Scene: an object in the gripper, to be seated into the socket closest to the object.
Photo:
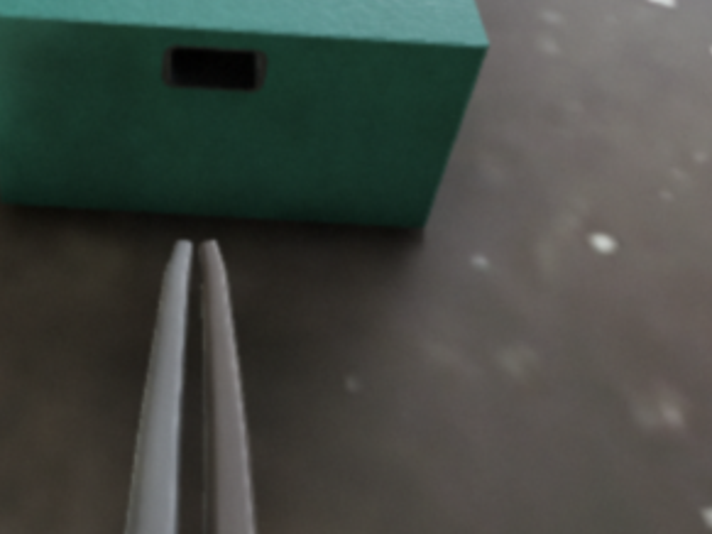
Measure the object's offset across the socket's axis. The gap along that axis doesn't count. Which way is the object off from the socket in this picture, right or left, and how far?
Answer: Left, 2.4 mm
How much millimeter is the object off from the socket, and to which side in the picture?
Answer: 2.4 mm to the left
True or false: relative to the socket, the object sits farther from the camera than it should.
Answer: False
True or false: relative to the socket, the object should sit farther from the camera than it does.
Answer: True
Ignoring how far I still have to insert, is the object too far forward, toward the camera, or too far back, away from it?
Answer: It's too far forward.
